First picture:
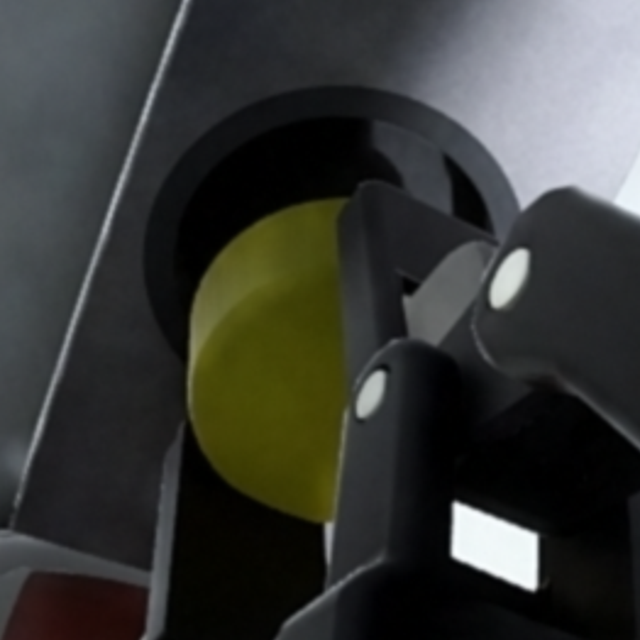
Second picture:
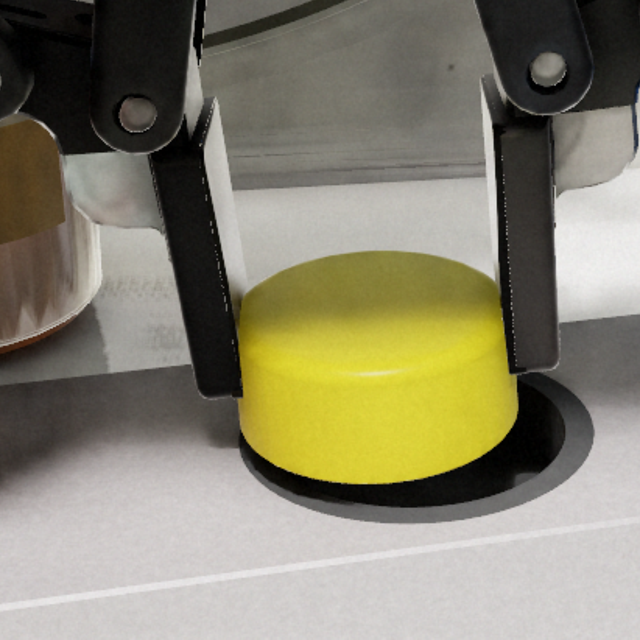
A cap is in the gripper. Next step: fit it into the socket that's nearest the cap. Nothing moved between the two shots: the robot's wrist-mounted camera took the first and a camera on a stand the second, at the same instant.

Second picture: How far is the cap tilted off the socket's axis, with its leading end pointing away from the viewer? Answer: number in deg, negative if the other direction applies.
2
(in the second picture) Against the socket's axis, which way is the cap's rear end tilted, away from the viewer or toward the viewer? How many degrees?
2° toward
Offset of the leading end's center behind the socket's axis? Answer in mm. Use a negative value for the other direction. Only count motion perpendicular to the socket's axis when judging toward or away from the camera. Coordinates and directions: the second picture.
-4
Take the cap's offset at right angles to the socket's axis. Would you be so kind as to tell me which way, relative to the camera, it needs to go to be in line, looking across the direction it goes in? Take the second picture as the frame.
Away from the camera
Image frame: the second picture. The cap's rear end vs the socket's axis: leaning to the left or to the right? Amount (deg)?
1° left
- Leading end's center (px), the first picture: (340, 331)
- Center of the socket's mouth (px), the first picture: (336, 268)
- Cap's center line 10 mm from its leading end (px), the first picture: (345, 374)
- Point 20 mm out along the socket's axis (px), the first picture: (343, 347)
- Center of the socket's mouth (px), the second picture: (416, 429)
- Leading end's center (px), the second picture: (379, 409)
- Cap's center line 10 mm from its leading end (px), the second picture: (375, 348)
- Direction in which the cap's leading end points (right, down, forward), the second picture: [0.03, 0.90, 0.43]
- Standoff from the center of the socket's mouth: 5 mm
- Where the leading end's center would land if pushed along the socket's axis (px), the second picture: (380, 443)
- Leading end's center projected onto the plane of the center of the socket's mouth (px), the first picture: (338, 310)
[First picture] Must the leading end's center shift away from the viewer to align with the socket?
No
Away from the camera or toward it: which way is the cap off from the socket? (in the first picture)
away
